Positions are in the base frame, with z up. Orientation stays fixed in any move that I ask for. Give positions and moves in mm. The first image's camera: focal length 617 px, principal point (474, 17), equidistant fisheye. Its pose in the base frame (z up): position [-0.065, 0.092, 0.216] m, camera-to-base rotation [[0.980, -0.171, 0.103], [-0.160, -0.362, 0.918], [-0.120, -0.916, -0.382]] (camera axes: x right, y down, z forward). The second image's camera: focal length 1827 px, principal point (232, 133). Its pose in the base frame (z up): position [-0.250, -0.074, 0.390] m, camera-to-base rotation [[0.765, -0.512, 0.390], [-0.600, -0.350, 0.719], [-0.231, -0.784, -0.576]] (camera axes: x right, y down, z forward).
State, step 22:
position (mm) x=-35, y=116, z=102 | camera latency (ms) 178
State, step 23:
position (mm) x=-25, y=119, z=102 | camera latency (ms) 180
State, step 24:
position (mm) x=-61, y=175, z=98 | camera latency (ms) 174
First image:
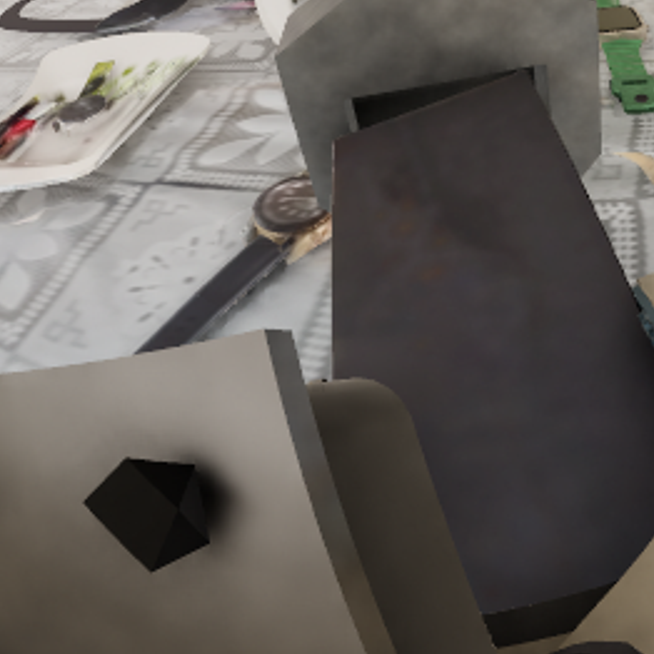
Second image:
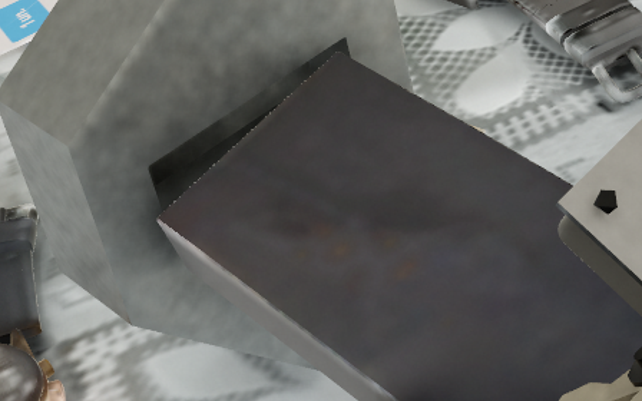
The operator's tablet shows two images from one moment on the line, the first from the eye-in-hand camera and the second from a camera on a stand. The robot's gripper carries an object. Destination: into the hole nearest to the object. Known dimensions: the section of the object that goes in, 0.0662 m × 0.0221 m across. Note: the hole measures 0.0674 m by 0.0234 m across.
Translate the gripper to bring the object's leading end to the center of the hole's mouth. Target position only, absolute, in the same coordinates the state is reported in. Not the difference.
x=-56, y=181, z=100
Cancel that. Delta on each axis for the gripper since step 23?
x=-36, y=56, z=-4
